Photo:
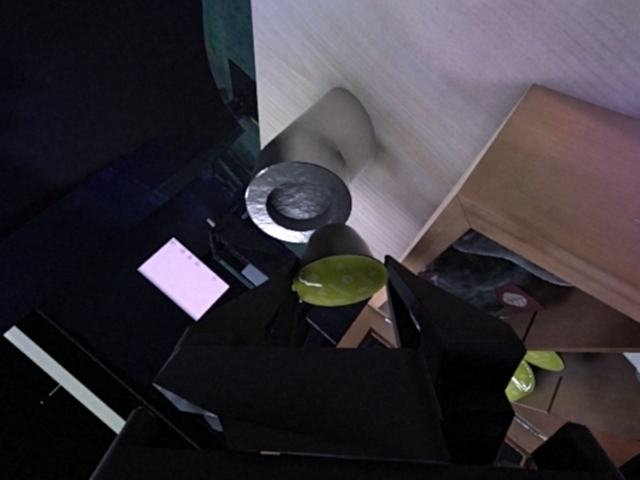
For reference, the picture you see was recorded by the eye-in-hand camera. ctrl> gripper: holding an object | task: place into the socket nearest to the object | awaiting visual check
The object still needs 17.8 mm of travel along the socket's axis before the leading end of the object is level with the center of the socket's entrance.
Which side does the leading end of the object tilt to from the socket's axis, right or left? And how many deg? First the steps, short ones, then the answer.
Leading end at (333, 237)
30 mm back along its center line: (338, 276)
If it were straight, that would be at (335, 276)
The difference has a component of 3.5 px right
At about 1.75 px/mm, that's 3.5 / 1.75 = 2.0 mm
Its tail end leans asin(2.0 / 30) = 4° that way, so its leading end points left
So: 4° left
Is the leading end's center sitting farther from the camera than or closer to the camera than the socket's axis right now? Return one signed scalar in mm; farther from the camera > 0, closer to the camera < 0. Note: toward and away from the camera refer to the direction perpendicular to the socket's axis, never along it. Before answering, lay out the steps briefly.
Leading end at (333, 237), socket at (299, 209)
Gap along the axis ≈ 17.8 mm
Pushed straight in, it lands at (331, 218)
Its miss has a component of 8.8 px farther from the camera
Scale that way ≈ 1.07 px/mm
Offset = 8.8 / 1.07 = 8.2 mm
So: +8.2
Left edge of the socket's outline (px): (265, 209)
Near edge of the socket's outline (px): (297, 180)
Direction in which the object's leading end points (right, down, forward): [-0.08, -0.76, 0.65]
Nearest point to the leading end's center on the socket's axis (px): (298, 228)
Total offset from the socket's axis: 23.7 mm
